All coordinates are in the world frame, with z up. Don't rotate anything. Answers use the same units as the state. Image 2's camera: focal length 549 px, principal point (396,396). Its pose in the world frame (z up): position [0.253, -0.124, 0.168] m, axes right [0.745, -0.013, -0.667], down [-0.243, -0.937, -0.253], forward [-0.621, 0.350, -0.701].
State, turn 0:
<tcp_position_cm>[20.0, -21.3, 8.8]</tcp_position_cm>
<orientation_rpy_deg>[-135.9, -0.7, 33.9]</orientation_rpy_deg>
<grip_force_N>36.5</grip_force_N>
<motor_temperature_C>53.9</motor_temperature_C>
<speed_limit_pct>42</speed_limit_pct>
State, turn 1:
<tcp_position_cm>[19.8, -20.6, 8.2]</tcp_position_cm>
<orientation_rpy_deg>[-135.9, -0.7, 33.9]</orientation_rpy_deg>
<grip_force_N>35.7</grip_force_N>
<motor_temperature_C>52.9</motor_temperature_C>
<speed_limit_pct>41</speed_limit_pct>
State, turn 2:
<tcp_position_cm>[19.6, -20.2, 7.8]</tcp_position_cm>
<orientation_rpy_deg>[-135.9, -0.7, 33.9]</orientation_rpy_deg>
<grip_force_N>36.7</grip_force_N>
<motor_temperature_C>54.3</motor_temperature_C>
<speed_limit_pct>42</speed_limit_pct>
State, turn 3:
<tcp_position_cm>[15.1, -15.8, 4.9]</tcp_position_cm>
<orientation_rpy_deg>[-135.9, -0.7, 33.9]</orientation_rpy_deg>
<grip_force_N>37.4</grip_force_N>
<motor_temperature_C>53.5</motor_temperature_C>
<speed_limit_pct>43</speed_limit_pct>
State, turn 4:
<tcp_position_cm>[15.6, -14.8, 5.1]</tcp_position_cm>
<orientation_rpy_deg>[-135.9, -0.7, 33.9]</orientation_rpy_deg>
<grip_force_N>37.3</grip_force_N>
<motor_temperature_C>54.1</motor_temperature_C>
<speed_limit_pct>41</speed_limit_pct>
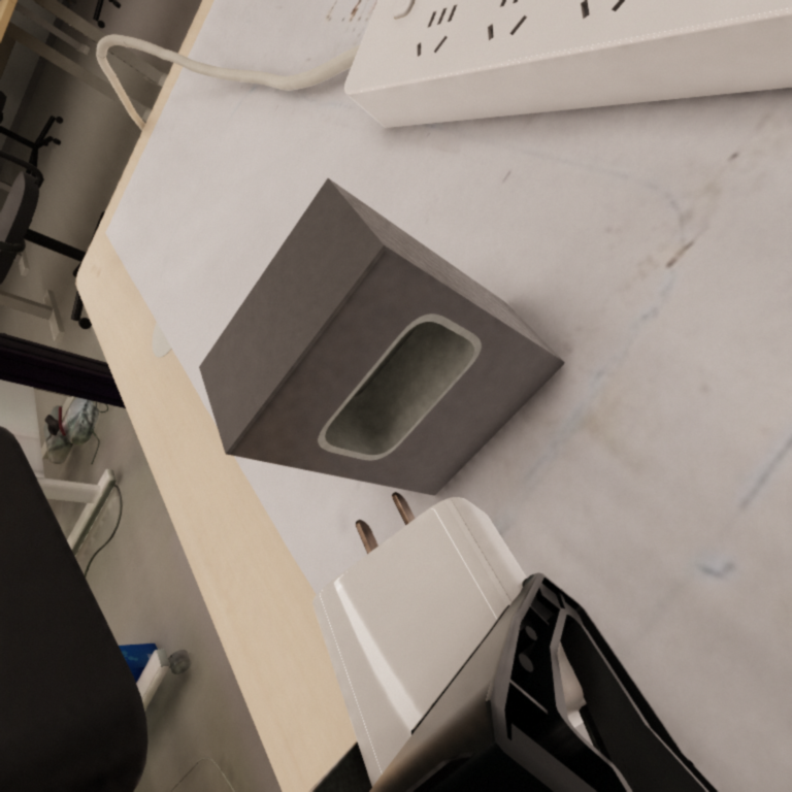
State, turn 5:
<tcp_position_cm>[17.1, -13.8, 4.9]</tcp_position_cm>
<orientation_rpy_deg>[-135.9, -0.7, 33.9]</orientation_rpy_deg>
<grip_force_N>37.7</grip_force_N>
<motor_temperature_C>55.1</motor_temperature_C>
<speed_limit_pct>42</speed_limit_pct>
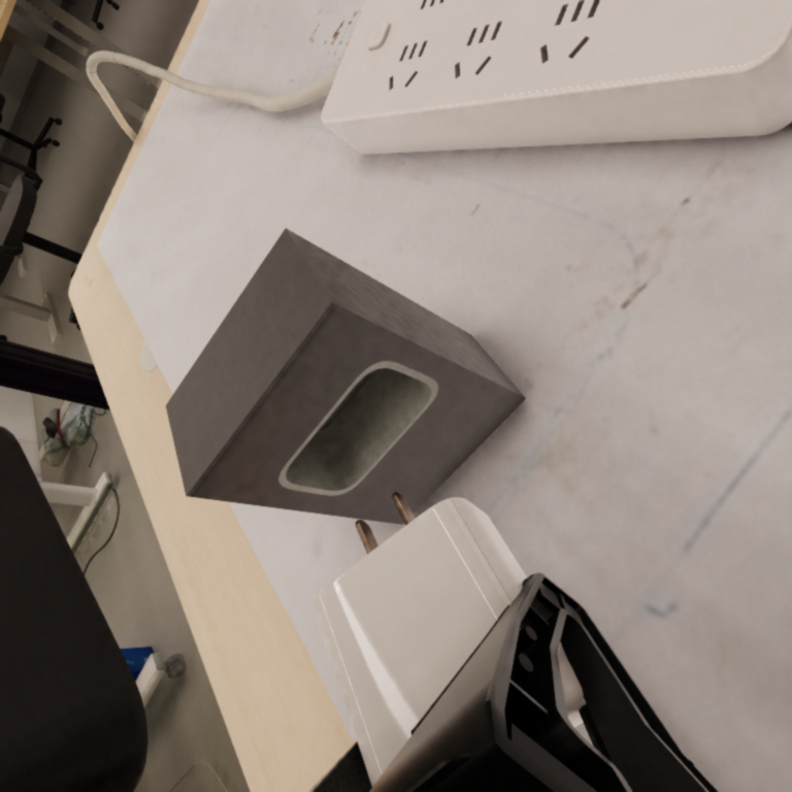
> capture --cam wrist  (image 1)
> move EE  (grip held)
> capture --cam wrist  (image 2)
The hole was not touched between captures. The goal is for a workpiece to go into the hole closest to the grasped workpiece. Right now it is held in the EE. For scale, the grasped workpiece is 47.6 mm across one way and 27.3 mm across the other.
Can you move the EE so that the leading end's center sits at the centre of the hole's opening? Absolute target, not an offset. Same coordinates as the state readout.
[16.0, -11.4, 4.6]
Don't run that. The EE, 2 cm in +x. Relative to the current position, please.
[2.0, 0.0, 0.0]
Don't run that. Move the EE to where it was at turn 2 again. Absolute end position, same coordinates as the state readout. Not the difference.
[19.6, -20.2, 7.8]
